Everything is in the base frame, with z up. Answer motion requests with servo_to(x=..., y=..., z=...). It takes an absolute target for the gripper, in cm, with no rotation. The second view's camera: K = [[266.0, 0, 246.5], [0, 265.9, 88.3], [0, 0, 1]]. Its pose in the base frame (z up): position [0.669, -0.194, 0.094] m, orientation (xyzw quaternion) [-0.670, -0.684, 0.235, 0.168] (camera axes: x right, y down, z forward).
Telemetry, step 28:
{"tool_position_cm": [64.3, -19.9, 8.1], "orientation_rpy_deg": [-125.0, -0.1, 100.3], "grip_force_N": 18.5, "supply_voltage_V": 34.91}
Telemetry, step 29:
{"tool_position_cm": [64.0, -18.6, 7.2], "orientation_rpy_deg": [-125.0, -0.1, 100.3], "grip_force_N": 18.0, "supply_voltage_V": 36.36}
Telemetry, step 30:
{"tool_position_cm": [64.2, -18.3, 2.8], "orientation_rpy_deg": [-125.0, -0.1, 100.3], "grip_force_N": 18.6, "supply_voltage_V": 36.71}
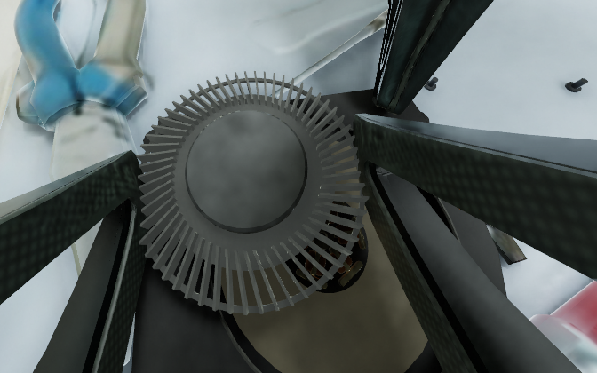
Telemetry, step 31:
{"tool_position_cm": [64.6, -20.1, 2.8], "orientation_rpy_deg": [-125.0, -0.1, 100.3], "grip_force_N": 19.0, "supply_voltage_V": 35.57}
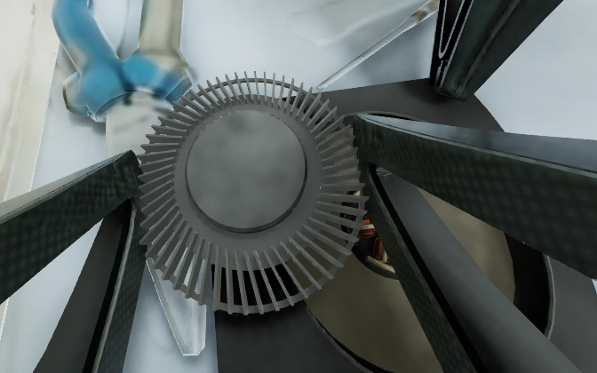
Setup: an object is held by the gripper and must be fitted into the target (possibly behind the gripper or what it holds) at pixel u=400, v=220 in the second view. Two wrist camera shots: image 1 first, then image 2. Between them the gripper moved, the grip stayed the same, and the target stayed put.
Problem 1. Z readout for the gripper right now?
2.8 cm
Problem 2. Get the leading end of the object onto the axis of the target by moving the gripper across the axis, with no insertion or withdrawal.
servo_to(x=65.6, y=-16.3, z=2.8)
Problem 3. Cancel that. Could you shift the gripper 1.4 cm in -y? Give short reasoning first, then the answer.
Now at [64.6, -20.1, 2.8]
Move by [0.0, -1.4, 0.0]
x: 64.6 + 0.0 = 64.6
y: -20.1 - 1.4 = -21.5
z: 2.8 + 0.0 = 2.8
Answer: servo_to(x=64.6, y=-21.5, z=2.8)
